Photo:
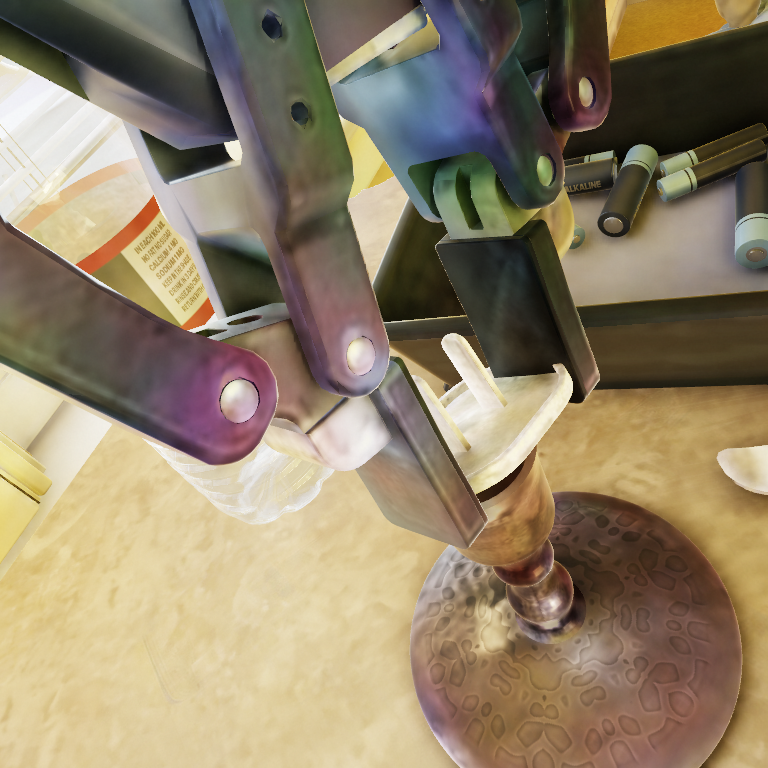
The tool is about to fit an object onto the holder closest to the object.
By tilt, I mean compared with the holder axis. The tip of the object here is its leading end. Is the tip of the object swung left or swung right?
It's swung right.
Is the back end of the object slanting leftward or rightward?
It slants leftward.
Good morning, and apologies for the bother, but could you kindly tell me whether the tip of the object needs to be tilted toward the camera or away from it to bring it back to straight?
Away
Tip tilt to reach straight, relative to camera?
23° away from the camera.
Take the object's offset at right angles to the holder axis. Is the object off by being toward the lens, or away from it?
Toward the lens, 4 mm.
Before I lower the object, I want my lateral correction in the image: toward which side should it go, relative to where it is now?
The left.
